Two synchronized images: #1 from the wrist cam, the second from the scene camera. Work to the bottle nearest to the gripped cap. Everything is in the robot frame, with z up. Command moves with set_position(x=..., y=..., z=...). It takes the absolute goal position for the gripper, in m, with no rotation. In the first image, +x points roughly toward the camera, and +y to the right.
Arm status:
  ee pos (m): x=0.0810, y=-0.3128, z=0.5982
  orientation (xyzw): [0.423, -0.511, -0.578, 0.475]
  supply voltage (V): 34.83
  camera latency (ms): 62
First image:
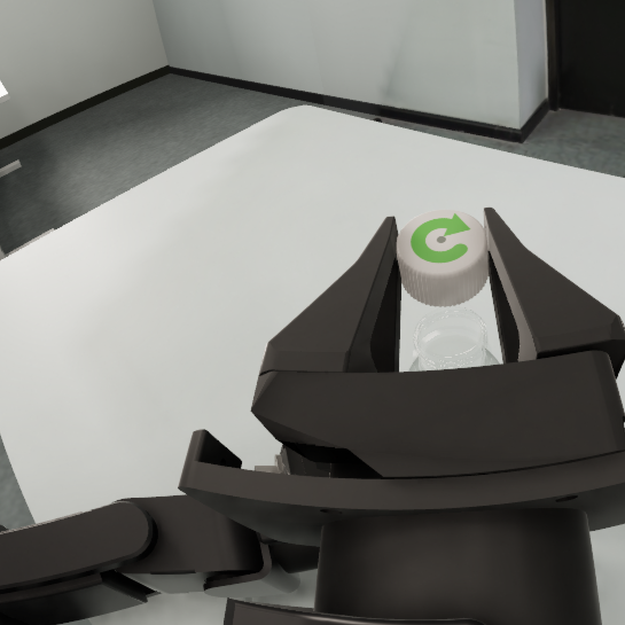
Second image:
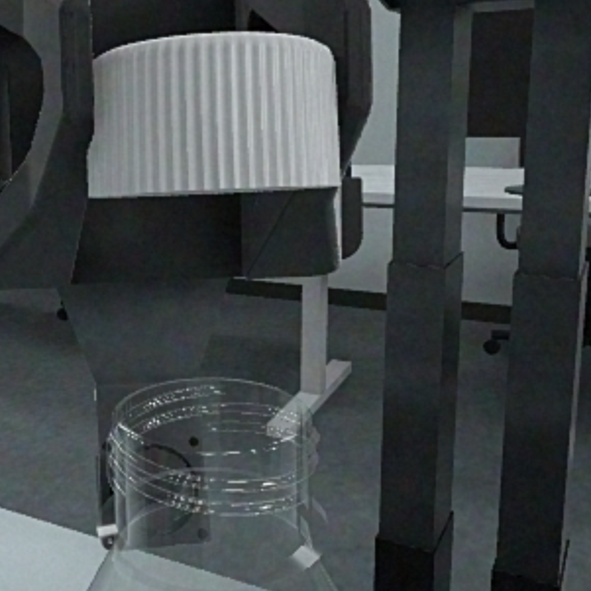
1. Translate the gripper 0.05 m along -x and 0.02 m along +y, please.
set_position(x=0.0310, y=-0.2928, z=0.5982)

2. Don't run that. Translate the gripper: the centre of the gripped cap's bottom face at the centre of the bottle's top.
set_position(x=0.0836, y=-0.3134, z=0.5677)
